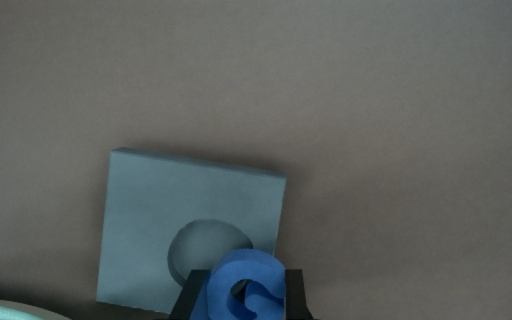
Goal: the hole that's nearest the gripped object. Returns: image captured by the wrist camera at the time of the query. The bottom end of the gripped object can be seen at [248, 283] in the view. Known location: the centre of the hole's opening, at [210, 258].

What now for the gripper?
Move the gripped object 17.8 mm left and 4.6 mm to the near side. Then push it straight in.

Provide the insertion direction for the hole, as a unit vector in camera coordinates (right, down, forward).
[0.06, -0.15, 0.99]

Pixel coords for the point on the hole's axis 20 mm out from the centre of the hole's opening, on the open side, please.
[201, 279]

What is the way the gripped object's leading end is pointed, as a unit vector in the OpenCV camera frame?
[0.05, -0.17, 0.98]
